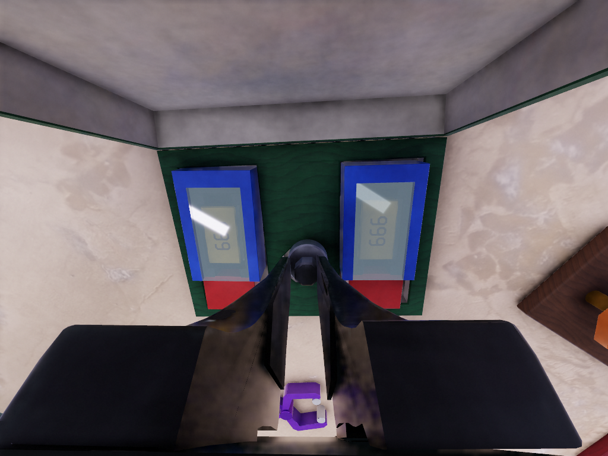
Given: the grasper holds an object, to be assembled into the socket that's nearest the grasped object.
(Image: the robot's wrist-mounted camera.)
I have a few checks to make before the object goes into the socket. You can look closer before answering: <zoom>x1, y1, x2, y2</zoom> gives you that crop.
<zoom>250, 190, 350, 290</zoom>
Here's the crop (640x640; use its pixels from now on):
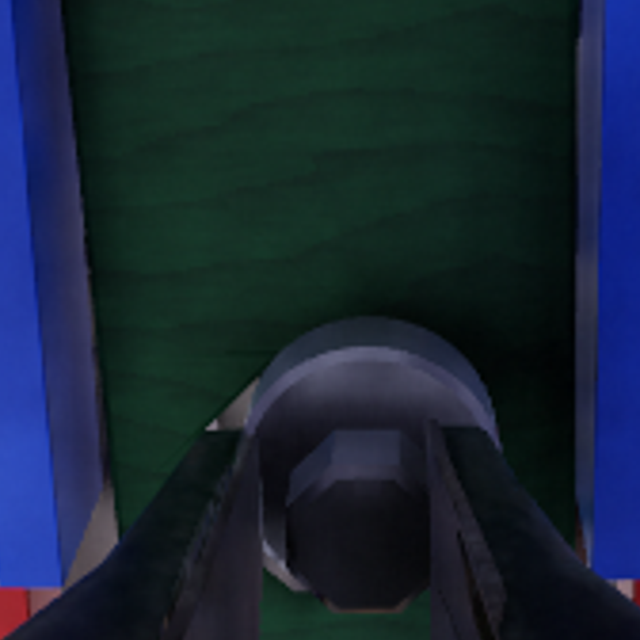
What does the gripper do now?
Tilt the object's rear end 7.0° away from the viewer, pivoting on its leading end. Move the object 2.7 mm to the left and 8.4 mm away from the viewer. Then slide it straight in.
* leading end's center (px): (370, 434)
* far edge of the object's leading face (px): (359, 550)
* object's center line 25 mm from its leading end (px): (366, 530)
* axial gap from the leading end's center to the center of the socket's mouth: 5.0 mm
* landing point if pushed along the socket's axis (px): (372, 413)
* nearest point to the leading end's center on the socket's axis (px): (338, 503)
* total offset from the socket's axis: 8.9 mm
